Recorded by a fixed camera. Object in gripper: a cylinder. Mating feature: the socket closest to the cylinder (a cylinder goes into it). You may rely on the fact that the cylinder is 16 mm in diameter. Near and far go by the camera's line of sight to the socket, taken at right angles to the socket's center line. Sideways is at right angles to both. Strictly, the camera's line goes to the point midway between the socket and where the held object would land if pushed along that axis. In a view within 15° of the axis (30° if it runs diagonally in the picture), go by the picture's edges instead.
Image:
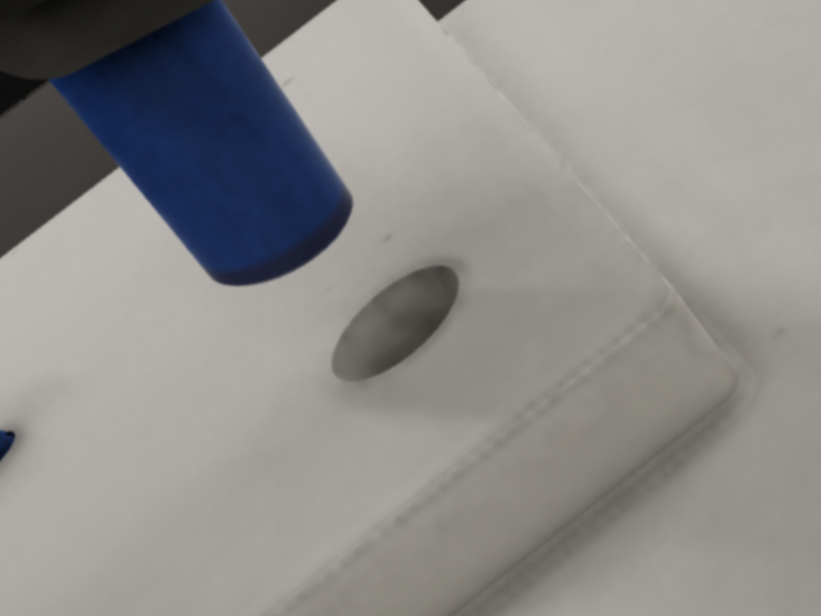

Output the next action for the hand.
Swing the cylinder's back end 8° left and 7° farther from the camera, pivoting on its leading end. Shift the cylinder 1.9 mm right. Then guide it straight in.

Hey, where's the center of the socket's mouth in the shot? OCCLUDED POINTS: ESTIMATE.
(393, 321)

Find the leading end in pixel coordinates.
(282, 236)

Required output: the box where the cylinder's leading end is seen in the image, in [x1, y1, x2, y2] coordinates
[209, 186, 355, 289]

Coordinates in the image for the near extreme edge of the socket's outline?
(418, 346)

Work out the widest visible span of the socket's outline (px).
157 px

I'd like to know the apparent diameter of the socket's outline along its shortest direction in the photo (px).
67 px

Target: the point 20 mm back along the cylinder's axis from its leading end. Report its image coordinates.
(150, 57)

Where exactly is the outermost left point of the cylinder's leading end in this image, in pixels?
(213, 281)

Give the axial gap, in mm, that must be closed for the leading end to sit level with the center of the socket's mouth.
14.1 mm

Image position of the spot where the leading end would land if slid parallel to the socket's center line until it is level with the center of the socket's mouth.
(379, 332)
